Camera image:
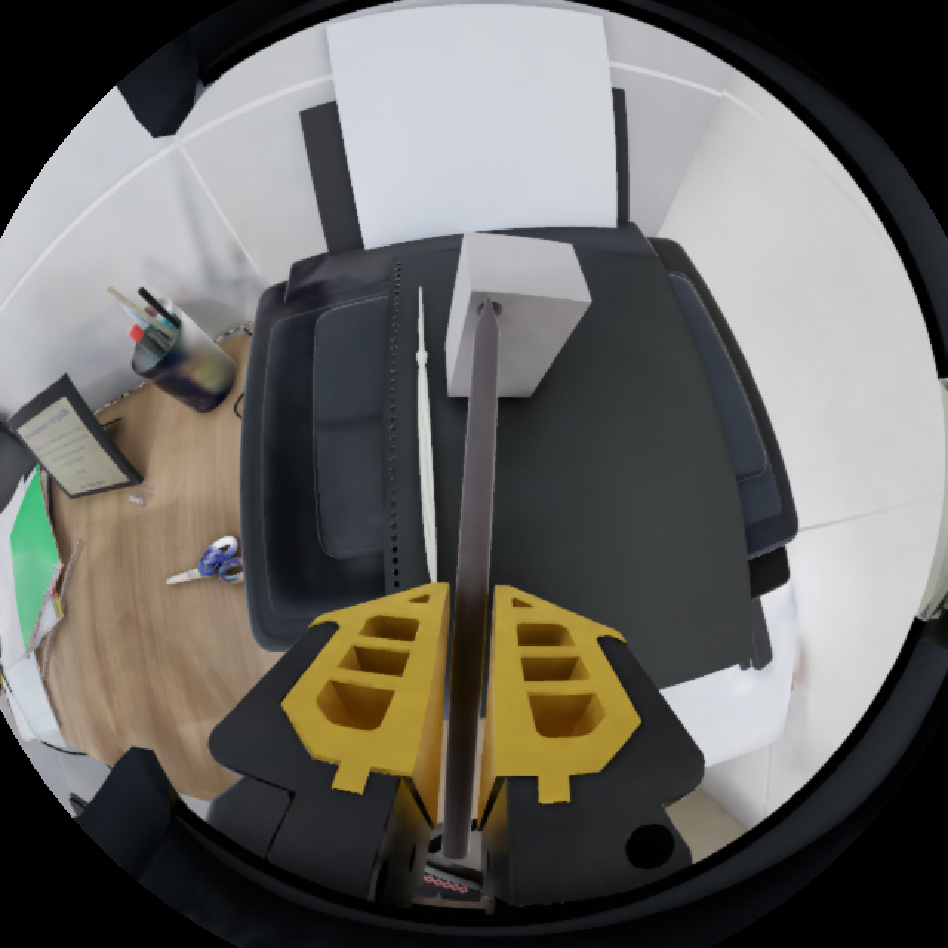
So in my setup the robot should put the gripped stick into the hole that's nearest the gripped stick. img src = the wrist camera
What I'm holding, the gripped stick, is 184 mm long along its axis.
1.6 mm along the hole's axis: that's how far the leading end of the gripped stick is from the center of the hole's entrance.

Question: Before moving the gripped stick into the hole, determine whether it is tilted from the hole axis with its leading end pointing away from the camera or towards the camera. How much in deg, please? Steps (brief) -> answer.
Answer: If it were straight, the gripped stick would be seen about 48° from end-on
It's seen about 48° from end-on
Its rear end leans 48 - 48 = 0°
So: 0°
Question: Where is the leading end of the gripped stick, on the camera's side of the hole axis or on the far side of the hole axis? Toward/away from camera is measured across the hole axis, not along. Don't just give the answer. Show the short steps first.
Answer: Leading end at [488, 297], hole at [489, 310]
Gap along the axis ≈ 1.6 mm
Pushed straight in, it lands at [488, 294]
Its miss has a component of 15.6 px towards the camera
Scale that way ≈ 1.78 px/mm
Offset = 15.6 / 1.78 = 8.8 mm
So: camera's side
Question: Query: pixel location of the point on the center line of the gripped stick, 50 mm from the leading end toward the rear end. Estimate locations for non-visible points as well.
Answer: [481, 430]
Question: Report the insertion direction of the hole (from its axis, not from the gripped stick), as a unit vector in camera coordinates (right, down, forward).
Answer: [-0.08, -0.97, 0.25]
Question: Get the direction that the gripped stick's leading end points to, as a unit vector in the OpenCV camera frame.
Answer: [0.06, -0.97, 0.25]
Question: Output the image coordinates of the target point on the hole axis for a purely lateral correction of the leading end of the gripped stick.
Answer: [489, 313]
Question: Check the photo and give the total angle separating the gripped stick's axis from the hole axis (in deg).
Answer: 8°
